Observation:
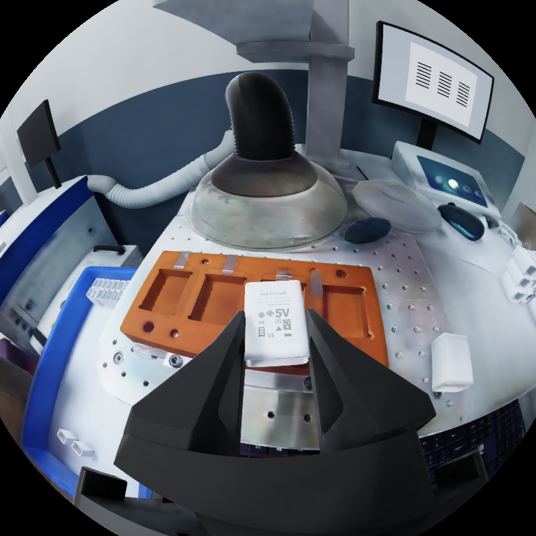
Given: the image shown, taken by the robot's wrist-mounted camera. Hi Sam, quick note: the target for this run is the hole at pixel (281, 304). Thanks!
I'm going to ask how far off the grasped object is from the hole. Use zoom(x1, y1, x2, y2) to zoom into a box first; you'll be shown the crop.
zoom(170, 230, 400, 460)
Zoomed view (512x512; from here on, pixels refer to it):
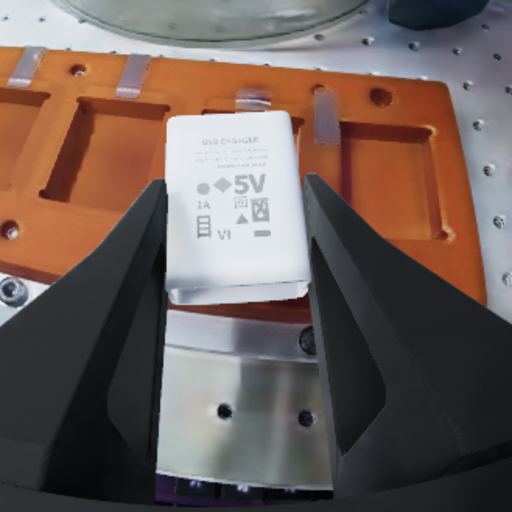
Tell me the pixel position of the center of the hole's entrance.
(246, 165)
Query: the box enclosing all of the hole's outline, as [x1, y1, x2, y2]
[178, 107, 304, 233]
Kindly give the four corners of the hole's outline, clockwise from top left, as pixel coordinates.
(202, 107), (304, 117), (300, 233), (178, 221)
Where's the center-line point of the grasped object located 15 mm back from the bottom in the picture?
(233, 203)
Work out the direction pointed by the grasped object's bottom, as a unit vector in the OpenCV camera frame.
[0.02, 0.59, 0.81]
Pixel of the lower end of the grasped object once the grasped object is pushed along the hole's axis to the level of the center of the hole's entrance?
(232, 244)
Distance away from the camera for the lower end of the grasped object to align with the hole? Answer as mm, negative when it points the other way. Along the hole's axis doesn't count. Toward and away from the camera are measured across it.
29.2
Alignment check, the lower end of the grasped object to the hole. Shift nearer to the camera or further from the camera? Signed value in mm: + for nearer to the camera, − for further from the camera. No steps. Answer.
-29.2
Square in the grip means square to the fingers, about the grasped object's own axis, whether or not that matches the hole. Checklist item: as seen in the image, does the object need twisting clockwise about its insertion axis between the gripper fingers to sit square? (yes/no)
Yes
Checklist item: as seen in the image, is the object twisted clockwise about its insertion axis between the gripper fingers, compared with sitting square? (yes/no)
No
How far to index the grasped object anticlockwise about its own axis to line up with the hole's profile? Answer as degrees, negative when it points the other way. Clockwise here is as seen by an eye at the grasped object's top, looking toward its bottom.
-10
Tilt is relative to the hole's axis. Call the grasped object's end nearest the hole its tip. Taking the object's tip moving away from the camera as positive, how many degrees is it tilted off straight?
7°
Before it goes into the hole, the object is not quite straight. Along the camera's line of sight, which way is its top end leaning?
Toward the camera
